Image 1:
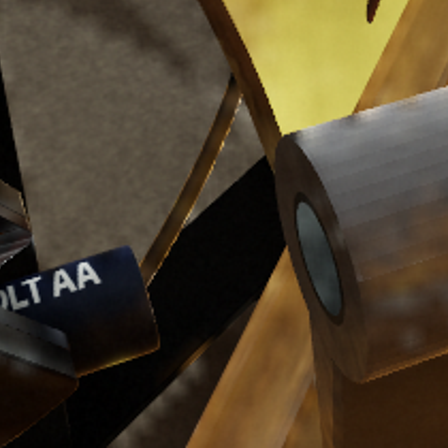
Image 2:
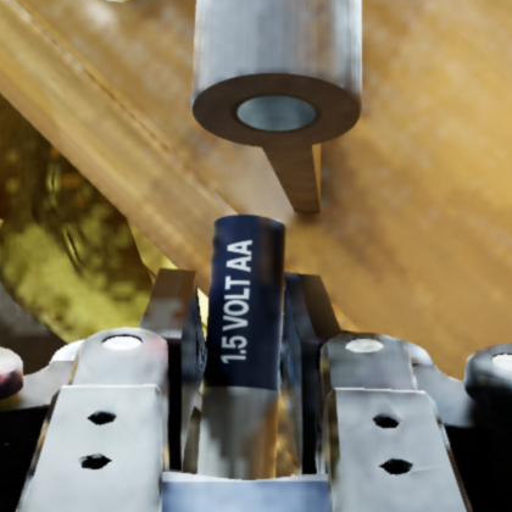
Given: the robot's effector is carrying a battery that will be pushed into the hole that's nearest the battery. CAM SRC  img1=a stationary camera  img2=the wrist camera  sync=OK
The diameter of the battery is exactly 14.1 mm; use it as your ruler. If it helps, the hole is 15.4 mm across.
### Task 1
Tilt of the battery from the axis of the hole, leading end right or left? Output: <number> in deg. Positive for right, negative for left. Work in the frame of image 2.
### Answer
1
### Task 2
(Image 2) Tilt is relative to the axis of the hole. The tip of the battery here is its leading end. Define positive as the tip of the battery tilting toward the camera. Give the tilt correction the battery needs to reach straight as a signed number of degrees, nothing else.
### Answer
-3
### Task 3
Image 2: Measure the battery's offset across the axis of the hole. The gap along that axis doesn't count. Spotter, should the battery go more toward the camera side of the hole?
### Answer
Yes
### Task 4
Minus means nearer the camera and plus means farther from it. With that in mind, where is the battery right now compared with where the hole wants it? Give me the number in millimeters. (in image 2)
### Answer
+3 mm
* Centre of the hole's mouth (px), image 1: (318, 258)
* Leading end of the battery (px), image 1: (146, 295)
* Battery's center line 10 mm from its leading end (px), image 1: (70, 320)
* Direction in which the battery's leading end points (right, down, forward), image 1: [0.93, -0.27, 0.26]
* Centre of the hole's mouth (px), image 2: (276, 114)
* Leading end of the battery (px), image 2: (250, 223)
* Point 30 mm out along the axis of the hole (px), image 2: (273, 259)
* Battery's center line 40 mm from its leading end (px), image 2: (238, 433)
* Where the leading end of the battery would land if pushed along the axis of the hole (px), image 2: (253, 119)
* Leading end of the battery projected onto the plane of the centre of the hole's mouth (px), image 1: (305, 244)
